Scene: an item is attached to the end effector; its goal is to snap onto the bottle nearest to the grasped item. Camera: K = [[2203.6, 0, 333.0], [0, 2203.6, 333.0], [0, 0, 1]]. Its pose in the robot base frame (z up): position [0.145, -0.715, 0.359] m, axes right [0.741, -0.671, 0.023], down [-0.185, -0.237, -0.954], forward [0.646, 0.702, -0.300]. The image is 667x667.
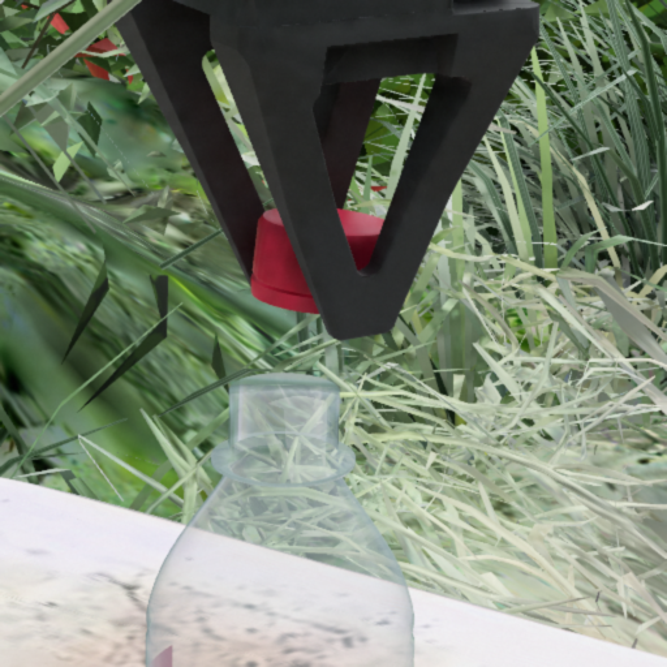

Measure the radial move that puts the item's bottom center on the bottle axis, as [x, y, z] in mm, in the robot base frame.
[-9.3, 1.4, 0.0]
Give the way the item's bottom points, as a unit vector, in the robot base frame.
[-0.09, 0.01, -1.00]
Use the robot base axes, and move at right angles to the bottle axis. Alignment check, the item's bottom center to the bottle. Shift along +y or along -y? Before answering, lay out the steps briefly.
Move right ≈ -7.9 mm, along [0.75, -0.67, 0.00]
Move to the far side ≈ -5.2 mm, along [0.67, 0.75, 0.00]
y: -7.9 × -0.67 + -5.2 × 0.75 = 1.4 mm
Answer: +y
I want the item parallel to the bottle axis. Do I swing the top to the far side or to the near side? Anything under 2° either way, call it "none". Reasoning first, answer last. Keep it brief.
Bottom at [321, 297]
10 mm back along its center line: [325, 254]
If it were straight, that would be at [322, 254]
The difference has a component of 0.6 px to the far side
At about 1.19 px/mm, that's 0.6 / 1.19 = 0.5 mm
Its top leans asin(0.5 / 10) = 3° that way, so its bottom points to the near side
Answer: Near side
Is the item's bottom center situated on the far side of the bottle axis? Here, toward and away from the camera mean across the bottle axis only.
Yes
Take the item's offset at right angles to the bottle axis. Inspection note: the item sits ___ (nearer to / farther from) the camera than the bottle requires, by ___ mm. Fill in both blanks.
Farther from, 5.2 mm
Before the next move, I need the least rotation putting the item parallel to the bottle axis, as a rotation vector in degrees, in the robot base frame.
[-1, -5, 0]
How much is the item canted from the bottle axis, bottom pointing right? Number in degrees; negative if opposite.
-4
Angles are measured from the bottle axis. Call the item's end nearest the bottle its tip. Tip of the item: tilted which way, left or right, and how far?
4° to the left
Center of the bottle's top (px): [284, 390]
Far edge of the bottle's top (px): [285, 372]
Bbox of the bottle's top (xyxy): [229, 372, 340, 408]
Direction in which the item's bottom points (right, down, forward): [-0.10, 0.96, 0.25]
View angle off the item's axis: 77°
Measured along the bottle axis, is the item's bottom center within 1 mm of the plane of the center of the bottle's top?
No
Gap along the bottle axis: 20.4 mm
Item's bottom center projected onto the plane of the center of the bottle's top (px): [319, 383]
